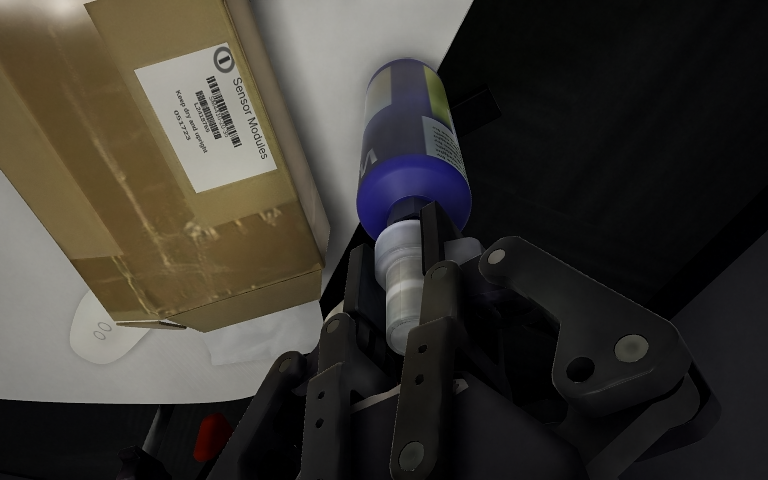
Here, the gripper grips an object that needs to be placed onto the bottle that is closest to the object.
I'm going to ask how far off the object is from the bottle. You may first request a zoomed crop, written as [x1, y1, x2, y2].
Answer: [350, 160, 570, 380]
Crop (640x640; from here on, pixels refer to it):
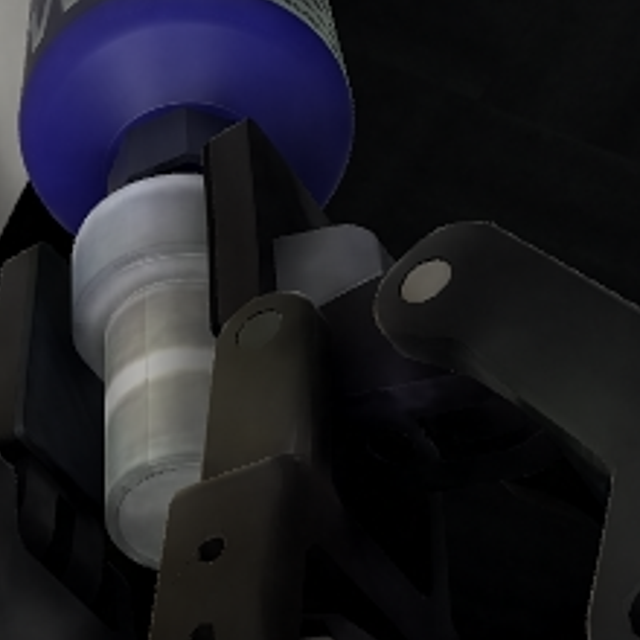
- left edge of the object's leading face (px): (72, 266)
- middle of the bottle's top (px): (191, 223)
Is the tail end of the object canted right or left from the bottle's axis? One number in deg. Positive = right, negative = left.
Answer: 0
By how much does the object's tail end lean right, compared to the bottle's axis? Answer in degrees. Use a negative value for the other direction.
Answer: 0
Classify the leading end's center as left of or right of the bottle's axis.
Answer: left
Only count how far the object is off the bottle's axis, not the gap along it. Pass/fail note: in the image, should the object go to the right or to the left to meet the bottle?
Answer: To the right
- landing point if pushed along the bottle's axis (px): (178, 211)
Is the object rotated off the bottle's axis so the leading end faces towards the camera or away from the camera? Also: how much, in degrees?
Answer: 1° towards
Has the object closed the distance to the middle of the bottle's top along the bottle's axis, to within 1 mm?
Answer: no
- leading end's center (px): (181, 260)
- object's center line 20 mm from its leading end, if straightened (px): (186, 360)
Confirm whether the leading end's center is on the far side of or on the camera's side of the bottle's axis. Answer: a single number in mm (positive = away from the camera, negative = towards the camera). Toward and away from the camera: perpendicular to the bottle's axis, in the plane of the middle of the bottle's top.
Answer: -2
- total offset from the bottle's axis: 3 mm
